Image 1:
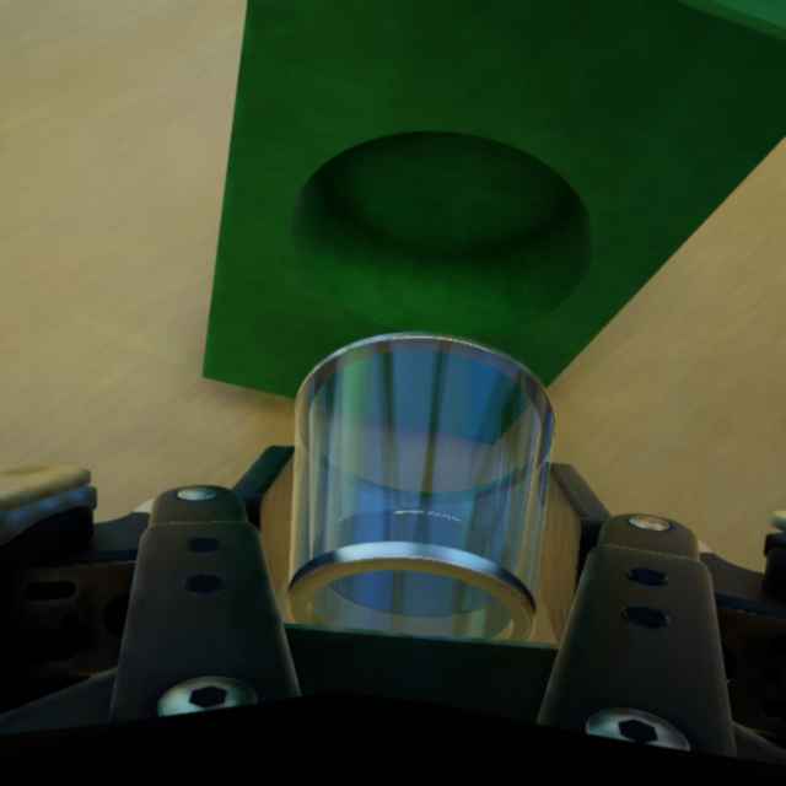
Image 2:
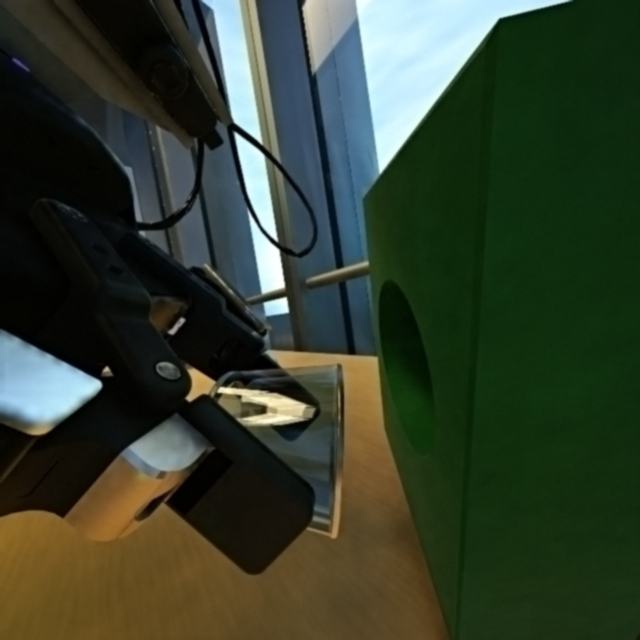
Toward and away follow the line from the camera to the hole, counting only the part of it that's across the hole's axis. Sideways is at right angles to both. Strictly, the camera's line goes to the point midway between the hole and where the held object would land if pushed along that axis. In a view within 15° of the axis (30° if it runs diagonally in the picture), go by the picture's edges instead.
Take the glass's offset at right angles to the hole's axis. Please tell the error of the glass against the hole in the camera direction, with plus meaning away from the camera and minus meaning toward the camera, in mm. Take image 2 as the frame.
+9.1 mm

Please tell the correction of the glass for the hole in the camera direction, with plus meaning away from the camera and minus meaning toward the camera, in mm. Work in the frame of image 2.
-9.1 mm

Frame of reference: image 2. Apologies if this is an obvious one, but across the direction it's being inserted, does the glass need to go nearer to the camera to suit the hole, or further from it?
nearer

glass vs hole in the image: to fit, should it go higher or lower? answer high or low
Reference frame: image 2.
high

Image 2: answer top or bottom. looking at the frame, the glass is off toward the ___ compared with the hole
bottom

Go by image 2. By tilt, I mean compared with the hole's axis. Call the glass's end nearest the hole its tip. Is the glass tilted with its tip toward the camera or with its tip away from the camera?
It's tilted 6.4° with its tip away from the camera.

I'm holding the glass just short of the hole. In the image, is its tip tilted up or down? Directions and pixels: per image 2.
Down

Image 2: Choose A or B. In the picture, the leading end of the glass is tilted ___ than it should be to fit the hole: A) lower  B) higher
A

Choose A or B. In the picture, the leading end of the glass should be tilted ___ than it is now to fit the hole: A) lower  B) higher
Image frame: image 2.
B
